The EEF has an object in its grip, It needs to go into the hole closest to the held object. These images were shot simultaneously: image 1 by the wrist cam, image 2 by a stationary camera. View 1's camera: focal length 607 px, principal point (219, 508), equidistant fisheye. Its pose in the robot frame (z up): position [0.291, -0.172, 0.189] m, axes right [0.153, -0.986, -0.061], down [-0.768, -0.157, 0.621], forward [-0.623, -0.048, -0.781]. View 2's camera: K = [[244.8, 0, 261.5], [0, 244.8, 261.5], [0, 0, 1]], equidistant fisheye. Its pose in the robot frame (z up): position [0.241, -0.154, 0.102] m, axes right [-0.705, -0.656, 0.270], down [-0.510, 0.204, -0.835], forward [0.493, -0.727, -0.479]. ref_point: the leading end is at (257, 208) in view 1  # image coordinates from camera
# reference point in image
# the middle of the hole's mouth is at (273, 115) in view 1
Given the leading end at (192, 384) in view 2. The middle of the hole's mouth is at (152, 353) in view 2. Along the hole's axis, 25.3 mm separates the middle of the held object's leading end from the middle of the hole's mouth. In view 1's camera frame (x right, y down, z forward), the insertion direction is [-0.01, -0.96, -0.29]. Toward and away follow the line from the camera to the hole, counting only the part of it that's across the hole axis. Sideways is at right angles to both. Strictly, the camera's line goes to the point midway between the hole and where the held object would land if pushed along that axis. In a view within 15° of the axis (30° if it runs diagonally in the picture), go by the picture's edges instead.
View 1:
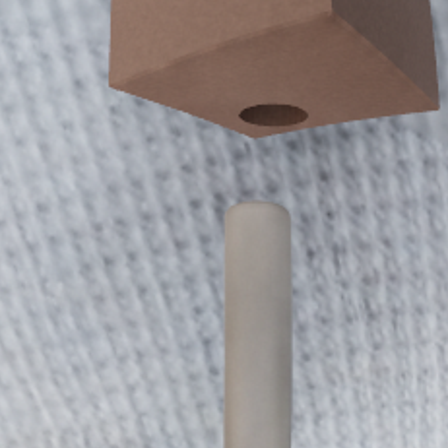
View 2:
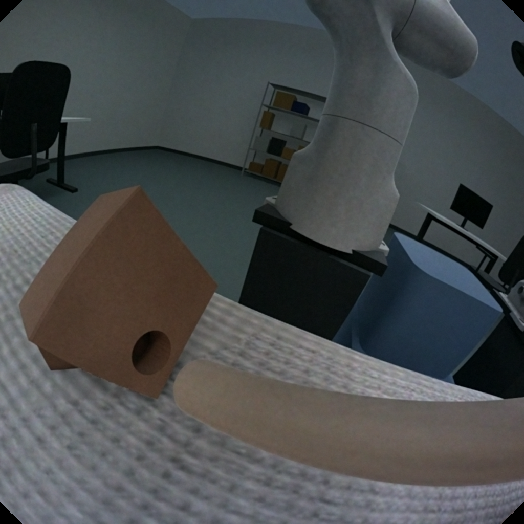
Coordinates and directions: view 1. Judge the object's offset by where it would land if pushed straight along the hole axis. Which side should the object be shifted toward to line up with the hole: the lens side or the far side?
the far side

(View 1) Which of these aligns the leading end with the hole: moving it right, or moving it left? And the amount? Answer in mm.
Right, 4.3 mm

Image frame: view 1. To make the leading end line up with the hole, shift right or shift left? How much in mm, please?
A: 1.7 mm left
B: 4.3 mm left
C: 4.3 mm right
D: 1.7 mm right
C

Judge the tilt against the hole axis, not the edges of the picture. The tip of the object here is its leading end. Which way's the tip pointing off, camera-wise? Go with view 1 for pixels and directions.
Away from the camera.

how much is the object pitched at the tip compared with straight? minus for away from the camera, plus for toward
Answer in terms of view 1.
-8.5°
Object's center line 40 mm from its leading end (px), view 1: (258, 374)
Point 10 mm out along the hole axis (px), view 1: (274, 152)
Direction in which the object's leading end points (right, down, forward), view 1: [0.00, -0.99, -0.14]
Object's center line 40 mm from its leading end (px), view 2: (350, 434)
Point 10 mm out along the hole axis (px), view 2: (170, 364)
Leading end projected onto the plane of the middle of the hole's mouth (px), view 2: (139, 350)
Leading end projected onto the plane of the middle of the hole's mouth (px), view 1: (255, 110)
